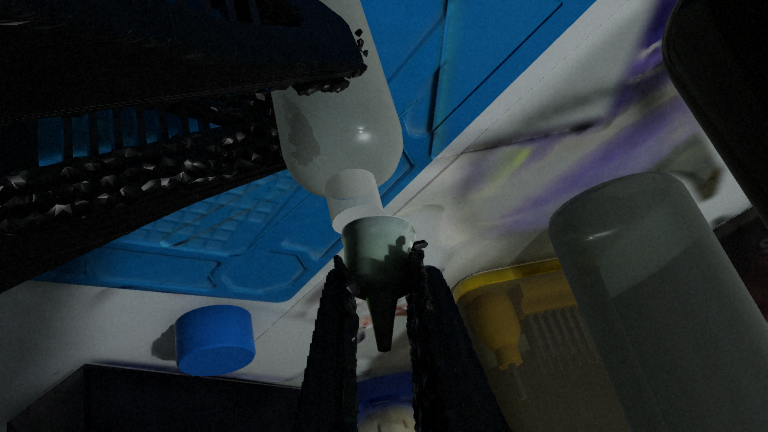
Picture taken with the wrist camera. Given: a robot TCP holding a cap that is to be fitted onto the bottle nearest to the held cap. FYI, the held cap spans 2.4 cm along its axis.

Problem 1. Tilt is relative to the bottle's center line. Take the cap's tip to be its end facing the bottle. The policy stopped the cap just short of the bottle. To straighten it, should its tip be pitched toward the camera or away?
Its tip should be pitched away from the camera.
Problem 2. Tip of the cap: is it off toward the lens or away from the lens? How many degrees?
Toward the lens, 5°
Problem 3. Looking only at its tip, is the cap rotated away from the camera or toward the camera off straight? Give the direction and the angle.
Toward the camera, 5°
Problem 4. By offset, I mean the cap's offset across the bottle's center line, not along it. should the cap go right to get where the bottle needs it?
no
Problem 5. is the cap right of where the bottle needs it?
yes
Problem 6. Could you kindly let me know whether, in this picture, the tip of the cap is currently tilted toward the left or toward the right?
The tip is tilted toward the right.
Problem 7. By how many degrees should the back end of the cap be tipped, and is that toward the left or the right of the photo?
10°, toward the right.
